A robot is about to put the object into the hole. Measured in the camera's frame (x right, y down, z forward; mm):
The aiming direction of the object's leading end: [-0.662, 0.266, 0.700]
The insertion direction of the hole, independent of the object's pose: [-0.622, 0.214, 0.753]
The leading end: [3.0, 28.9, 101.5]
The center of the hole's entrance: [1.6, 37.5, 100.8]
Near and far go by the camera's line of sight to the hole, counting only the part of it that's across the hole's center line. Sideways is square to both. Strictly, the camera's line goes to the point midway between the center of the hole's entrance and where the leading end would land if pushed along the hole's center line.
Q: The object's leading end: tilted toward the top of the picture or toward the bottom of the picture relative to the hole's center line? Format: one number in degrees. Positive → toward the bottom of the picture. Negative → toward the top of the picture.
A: 4
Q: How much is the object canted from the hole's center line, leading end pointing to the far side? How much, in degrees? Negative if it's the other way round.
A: -3
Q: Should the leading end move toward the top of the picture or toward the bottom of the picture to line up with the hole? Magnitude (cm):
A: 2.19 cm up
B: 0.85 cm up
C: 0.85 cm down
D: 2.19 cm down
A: C
